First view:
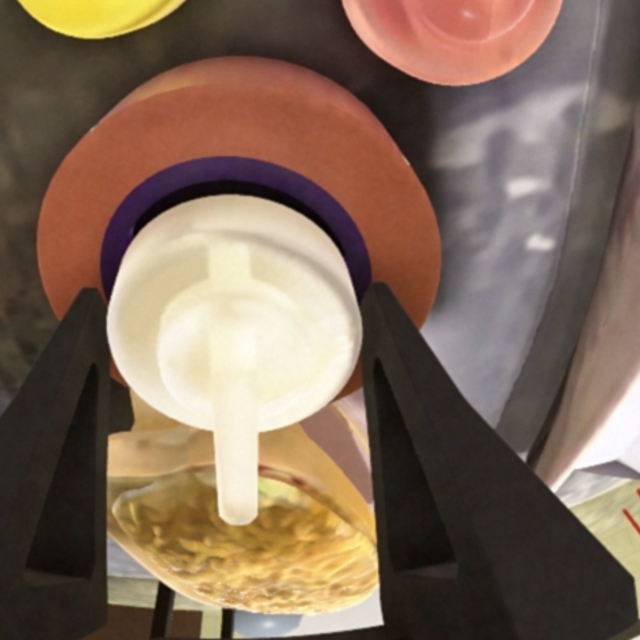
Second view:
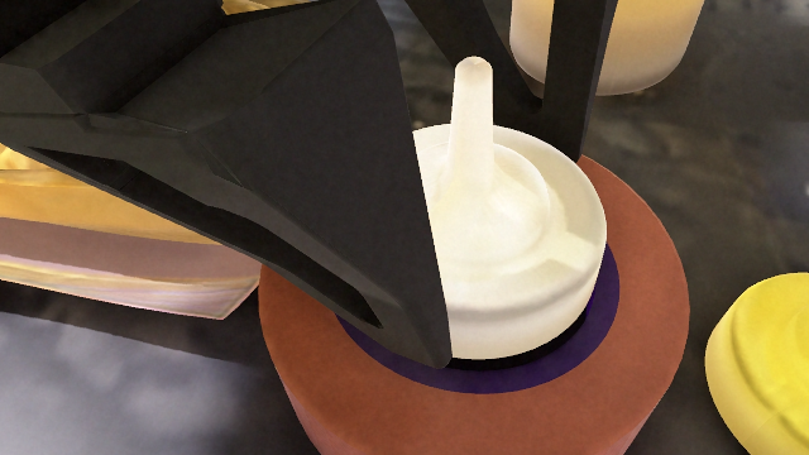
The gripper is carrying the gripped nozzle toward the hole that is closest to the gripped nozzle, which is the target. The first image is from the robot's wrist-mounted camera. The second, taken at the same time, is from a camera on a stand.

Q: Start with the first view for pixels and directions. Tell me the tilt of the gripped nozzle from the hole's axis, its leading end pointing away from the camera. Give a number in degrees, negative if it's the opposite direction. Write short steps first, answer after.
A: Leading end at [234, 304]
50 mm back along its center line: [237, 496]
If it were straight, that would be at [214, 499]
The difference has a component of 4.0 px nearer to the camera
At about 2.88 px/mm, that's 4.0 / 2.88 = 1.4 mm
Its rear end leans asin(1.4 / 50) = 2° that way, so its leading end points further from the camera
So: 2
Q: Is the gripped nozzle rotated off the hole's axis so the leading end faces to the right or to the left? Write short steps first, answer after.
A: Leading end at [234, 304]
50 mm back along its center line: [237, 496]
If it were straight, that would be at [214, 499]
The difference has a component of 22.4 px to the right
At about 6.6 px/mm, that's 22.4 / 6.6 = 3.4 mm
Its rear end leans asin(3.4 / 50) = 4° that way, so its leading end points to the left
So: Left
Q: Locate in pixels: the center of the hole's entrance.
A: [234, 292]
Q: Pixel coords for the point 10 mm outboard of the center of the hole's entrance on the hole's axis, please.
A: [231, 320]
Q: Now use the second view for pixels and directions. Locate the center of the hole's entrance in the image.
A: [468, 263]
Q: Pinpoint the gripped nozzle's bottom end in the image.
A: [468, 252]
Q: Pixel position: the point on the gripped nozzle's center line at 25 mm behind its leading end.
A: [470, 183]
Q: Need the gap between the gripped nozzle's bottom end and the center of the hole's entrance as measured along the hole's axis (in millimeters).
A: 4.2
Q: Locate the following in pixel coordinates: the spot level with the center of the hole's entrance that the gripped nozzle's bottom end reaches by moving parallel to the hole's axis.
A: [467, 263]
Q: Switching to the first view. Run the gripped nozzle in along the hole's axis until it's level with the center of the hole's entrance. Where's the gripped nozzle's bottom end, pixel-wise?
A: [235, 292]
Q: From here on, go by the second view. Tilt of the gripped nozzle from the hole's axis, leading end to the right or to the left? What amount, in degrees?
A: 1° right
